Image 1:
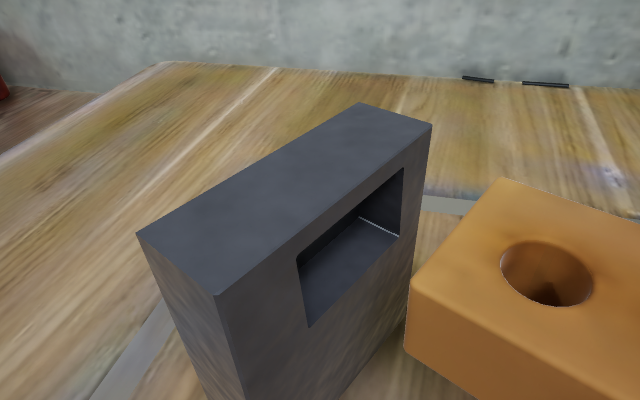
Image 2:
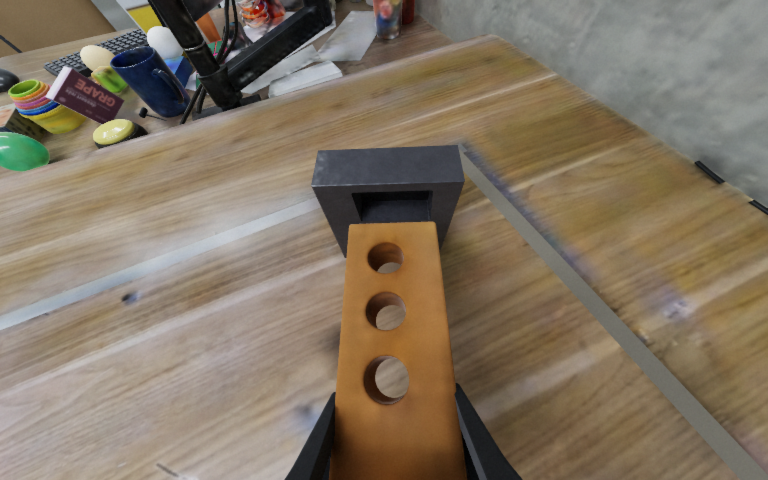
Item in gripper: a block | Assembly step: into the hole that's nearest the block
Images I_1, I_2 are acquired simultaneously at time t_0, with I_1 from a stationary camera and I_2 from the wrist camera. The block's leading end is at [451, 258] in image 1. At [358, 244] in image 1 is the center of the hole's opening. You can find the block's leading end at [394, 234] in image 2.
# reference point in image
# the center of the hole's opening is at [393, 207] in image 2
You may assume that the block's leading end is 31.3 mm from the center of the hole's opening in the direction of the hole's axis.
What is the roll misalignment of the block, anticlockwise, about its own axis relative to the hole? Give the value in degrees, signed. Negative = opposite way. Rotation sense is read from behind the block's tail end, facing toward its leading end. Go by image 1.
1.1
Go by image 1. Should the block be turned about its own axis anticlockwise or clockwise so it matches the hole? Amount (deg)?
1.1° clockwise
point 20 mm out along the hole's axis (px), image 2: [394, 230]
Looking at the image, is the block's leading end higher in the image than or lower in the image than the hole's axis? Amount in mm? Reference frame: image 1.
9 mm higher
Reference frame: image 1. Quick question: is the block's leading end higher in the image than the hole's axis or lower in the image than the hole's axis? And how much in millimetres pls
9 mm higher
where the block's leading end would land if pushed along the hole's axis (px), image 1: [359, 213]
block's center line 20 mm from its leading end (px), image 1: [525, 295]
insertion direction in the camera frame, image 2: [0.01, -0.88, 0.48]
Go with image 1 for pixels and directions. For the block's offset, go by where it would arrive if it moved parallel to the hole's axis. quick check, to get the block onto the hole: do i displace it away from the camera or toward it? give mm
away from the camera, 10 mm
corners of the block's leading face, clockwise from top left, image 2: [349, 223], [438, 220], [433, 244], [357, 246]
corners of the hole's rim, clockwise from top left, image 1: [295, 256], [407, 163], [399, 237], [304, 333]
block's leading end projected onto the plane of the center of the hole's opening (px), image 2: [393, 195]
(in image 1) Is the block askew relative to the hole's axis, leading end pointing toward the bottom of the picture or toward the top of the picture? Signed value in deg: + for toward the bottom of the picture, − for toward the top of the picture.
-0.6
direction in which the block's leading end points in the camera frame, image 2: [0.01, -0.88, 0.47]
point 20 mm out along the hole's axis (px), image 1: [410, 272]
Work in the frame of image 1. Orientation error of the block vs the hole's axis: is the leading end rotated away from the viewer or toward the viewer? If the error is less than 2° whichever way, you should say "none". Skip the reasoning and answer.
none
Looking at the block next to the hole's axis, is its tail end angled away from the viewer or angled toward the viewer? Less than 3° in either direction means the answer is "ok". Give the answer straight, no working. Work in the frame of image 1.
ok
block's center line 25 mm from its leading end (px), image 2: [394, 272]
